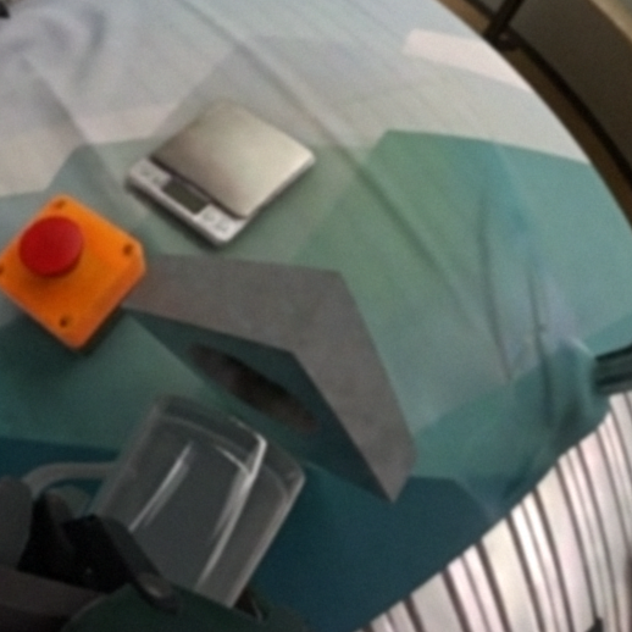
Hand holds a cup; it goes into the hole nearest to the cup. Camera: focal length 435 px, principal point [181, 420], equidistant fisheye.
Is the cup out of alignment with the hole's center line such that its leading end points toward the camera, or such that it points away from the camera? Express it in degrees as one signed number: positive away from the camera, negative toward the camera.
+7.7

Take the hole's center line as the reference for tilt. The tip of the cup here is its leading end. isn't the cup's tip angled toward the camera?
no

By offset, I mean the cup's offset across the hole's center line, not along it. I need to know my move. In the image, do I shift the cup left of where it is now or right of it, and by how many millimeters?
Left of it, 3 mm

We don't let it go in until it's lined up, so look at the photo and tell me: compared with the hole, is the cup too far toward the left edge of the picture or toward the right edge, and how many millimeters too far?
Toward the right edge, 3 mm

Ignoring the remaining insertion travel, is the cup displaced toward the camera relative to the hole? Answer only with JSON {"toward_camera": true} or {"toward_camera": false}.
{"toward_camera": true}

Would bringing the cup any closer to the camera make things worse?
Yes

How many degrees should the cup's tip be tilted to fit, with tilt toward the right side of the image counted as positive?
2.8°

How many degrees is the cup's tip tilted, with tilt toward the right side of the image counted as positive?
-2.8°
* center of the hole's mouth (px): [251, 390]
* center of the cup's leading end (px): [228, 440]
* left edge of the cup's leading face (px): [154, 397]
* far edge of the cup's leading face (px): [219, 453]
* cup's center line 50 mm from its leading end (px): [166, 546]
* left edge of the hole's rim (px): [185, 349]
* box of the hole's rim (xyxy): [185, 343, 320, 432]
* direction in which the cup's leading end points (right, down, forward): [0.50, -0.84, 0.21]
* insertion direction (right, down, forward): [0.54, -0.84, 0.07]
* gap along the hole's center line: 0.026 m
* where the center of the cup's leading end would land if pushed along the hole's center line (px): [261, 387]
